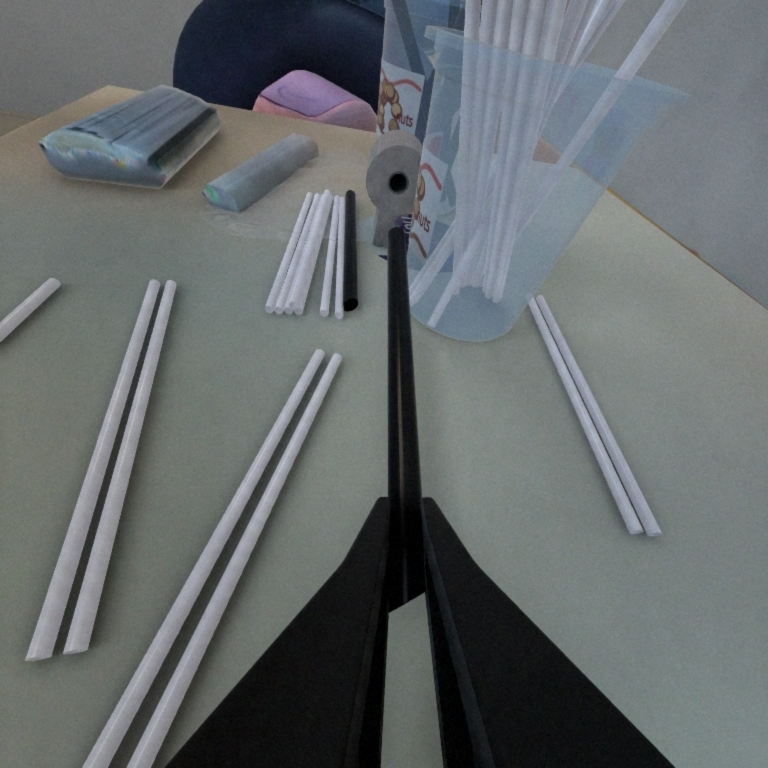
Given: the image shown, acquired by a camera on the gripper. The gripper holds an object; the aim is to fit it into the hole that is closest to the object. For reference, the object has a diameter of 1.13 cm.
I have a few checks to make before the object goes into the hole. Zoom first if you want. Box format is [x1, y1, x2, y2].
[330, 130, 480, 280]
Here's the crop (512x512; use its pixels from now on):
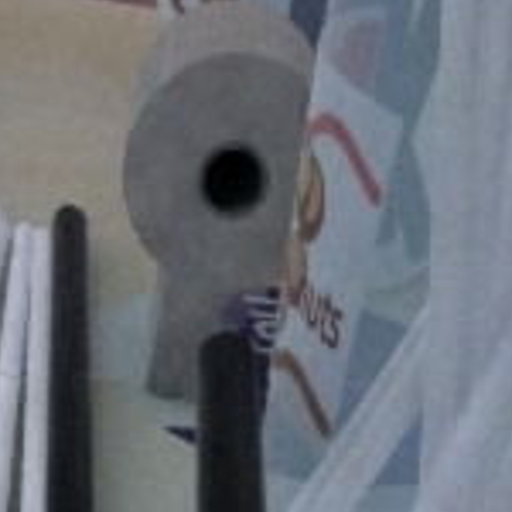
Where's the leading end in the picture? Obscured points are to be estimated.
x=226, y=360
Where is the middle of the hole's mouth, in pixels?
x=233, y=181
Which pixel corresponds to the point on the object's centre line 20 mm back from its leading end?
x=228, y=417
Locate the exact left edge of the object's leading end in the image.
x=195, y=363
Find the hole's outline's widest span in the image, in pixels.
65 px
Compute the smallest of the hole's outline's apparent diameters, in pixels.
58 px
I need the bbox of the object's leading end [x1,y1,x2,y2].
[196, 331, 256, 389]
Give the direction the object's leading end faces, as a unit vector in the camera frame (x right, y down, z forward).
[0.01, -0.77, 0.64]
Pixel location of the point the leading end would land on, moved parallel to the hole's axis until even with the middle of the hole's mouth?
x=219, y=181
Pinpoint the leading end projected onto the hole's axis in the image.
x=244, y=360
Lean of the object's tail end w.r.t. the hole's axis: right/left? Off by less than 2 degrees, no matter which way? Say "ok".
ok
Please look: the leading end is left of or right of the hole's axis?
left
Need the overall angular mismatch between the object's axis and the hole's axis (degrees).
2 degrees
